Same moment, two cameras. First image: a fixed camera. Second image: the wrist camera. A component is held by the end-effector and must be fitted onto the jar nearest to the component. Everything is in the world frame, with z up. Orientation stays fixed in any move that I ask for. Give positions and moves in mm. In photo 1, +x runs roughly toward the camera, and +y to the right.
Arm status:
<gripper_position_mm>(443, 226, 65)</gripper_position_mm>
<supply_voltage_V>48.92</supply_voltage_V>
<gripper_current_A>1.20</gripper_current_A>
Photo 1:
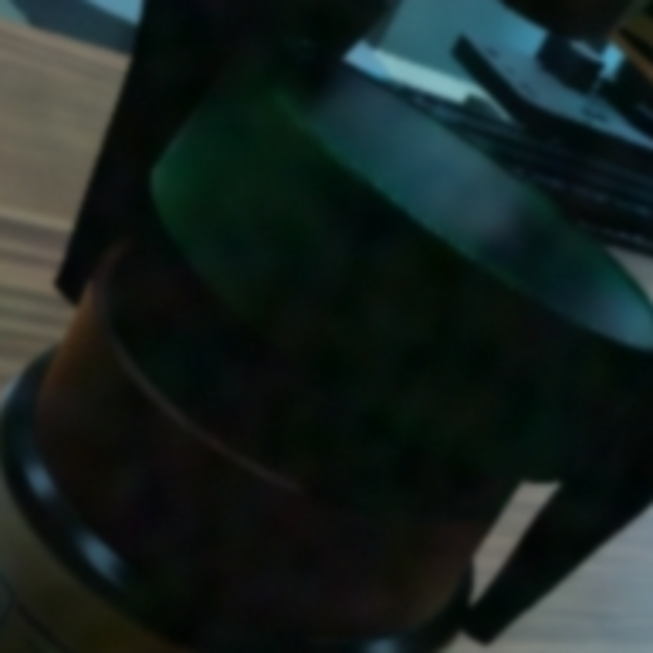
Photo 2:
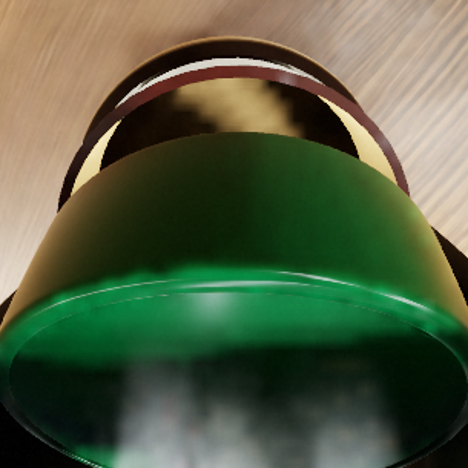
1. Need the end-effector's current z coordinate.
65 mm
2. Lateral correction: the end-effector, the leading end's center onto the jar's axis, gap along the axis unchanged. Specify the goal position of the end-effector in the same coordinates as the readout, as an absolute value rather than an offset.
(452, 222, 65)
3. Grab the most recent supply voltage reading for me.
48.92 V
